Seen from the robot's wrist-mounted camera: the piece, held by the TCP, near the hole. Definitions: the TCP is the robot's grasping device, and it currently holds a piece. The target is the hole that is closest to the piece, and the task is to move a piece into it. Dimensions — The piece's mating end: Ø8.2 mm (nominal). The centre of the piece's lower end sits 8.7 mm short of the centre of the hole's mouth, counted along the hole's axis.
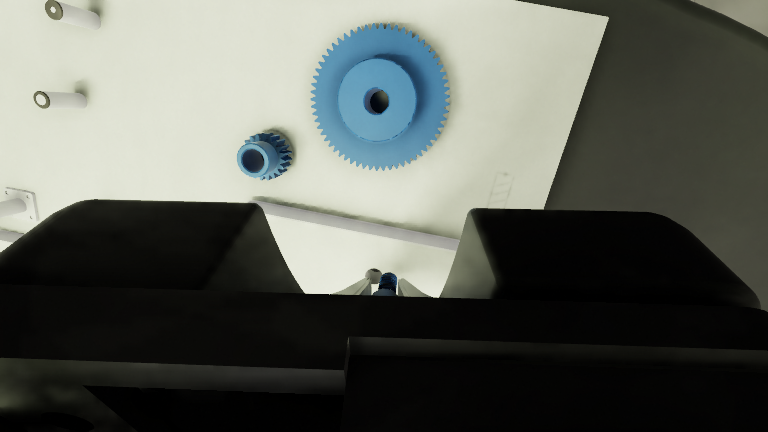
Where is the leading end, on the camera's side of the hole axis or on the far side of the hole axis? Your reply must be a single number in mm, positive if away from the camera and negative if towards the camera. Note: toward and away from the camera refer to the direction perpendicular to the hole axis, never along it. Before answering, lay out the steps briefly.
Leading end at (388, 279), hole at (373, 276)
Gap along the axis ≈ 8.7 mm
Pushed straight in, it lands at (390, 271)
Its miss has a component of 8.3 px towards the camera
Scale that way ≈ 1.75 px/mm
Offset = 8.3 / 1.75 = 4.7 mm
So: -4.7
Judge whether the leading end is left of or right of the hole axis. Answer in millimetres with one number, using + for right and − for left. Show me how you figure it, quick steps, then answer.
Leading end at (388, 279), hole at (373, 276)
Gap along the axis ≈ 8.7 mm
Pushed straight in, it lands at (390, 271)
Its miss has a component of 14.9 px right
Scale that way ≈ 1.96 px/mm
Offset = 14.9 / 1.96 = 7.6 mm
So: 7.6
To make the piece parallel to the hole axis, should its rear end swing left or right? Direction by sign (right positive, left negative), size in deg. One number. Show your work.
Leading end at (388, 279)
10 mm back along its center line: (387, 289)
If it were straight, that would be at (387, 290)
The difference has a component of 0.4 px left
At about 2.2 px/mm, that's 0.4 / 2.2 = 0.2 mm
Its rear end leans asin(0.2 / 10) = 1° that way, so its leading end points right
So: 1
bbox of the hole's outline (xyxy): [365, 268, 382, 284]
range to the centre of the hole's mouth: 17.3 cm
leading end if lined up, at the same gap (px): (371, 284)
